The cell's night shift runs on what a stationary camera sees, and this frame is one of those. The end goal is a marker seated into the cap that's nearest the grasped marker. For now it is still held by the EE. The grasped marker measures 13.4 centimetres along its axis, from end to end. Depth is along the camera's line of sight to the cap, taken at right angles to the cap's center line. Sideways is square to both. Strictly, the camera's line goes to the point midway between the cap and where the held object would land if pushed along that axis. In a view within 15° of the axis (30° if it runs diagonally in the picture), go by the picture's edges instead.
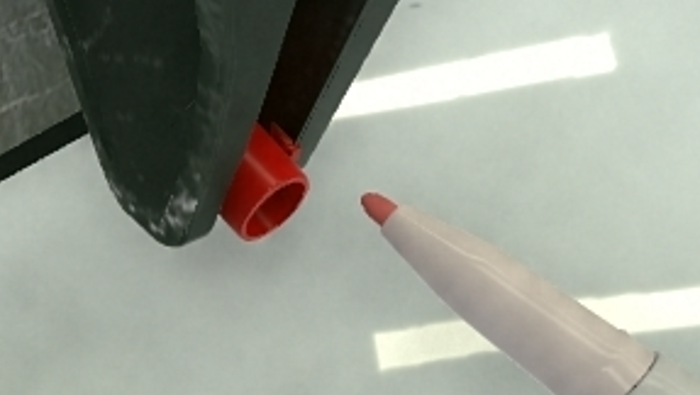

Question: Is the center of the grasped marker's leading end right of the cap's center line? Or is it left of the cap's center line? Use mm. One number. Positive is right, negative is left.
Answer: +8.3

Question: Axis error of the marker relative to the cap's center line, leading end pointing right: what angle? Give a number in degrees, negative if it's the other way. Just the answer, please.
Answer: -9
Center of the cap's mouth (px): (275, 210)
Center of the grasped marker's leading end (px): (362, 196)
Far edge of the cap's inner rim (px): (285, 218)
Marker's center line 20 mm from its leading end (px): (511, 306)
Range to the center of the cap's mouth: 7.9 cm
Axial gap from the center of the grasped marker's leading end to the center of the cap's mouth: 5.4 mm
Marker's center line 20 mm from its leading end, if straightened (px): (489, 326)
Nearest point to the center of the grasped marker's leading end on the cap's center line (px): (304, 242)
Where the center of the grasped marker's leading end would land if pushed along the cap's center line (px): (332, 164)
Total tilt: 9°
